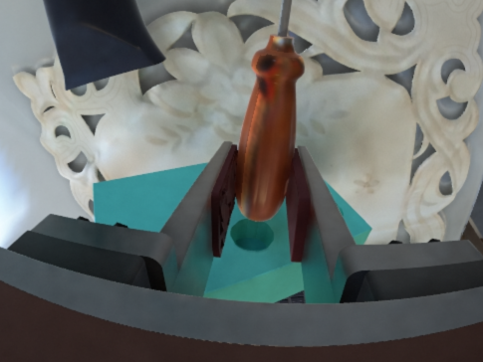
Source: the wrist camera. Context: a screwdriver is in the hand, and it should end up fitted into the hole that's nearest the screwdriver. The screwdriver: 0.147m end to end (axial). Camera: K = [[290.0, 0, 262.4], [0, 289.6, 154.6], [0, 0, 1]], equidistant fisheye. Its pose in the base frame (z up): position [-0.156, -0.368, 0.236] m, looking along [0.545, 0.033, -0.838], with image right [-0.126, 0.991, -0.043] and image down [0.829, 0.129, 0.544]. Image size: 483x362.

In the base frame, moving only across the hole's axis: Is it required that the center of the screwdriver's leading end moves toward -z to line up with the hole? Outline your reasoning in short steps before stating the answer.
Move to the right ≈ -0.7 mm, along [0.00, 1.00, 0.05]
Move away from the viewer ≈ 11.1 mm, along [0.00, 0.05, -1.00]
z: -0.7 × 0.05 + 11.1 × -1.0 = -11.1 mm
So: yes
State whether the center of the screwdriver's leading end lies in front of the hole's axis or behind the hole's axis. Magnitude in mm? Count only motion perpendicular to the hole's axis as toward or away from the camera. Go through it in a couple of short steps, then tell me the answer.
Leading end at [257, 213], hole at [252, 234]
Gap along the axis ≈ 25.8 mm
Pushed straight in, it lands at [251, 251]
Its miss has a component of 17.3 px toward the viewer
Scale that way ≈ 1.57 px/mm
Offset = 17.3 / 1.57 = 11.0 mm
So: in front, 11.0 mm
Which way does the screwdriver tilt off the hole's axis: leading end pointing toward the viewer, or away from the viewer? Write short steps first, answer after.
Leading end at [257, 213]
50 mm back along its center line: [273, 96]
If it were straight, that would be at [275, 99]
The difference has a component of 2.8 px away from the viewer
At about 1.14 px/mm, that's 2.8 / 1.14 = 2.5 mm
Its tail end leans asin(2.5 / 50) = 3° that way, so its leading end points toward the viewer
So: toward
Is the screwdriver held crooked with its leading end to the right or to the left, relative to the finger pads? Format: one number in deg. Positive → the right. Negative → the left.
-4
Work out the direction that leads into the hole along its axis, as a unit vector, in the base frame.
[1.00, 0.00, 0.00]
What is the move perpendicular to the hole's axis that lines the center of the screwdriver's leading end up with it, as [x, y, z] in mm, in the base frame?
[0.0, -0.2, -11.1]
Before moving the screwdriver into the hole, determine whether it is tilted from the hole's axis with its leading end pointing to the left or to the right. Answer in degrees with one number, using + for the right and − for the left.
1
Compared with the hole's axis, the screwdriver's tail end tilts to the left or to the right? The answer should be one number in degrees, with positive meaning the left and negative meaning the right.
1
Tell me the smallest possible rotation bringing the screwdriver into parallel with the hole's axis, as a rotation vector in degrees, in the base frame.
[0, 3, -1]
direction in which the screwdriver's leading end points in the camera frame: [-0.12, 0.86, 0.50]
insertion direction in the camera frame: [-0.13, 0.83, 0.55]
